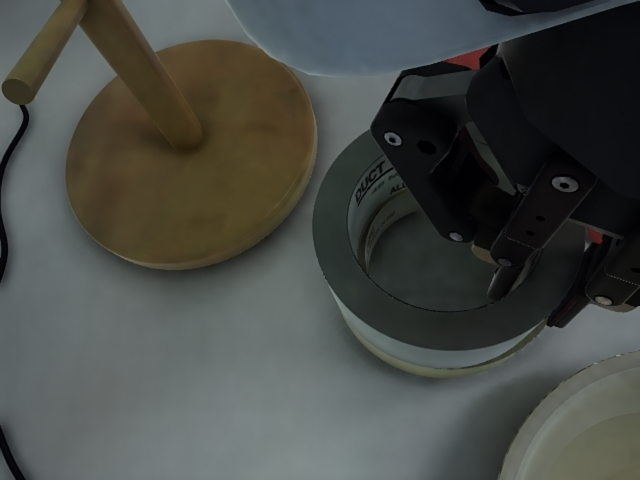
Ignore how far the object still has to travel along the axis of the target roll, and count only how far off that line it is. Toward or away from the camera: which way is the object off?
Toward the camera
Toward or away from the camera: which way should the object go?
Away from the camera
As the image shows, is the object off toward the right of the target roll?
No
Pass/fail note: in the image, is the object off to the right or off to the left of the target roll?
Off to the left
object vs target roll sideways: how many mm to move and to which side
2.0 mm, right
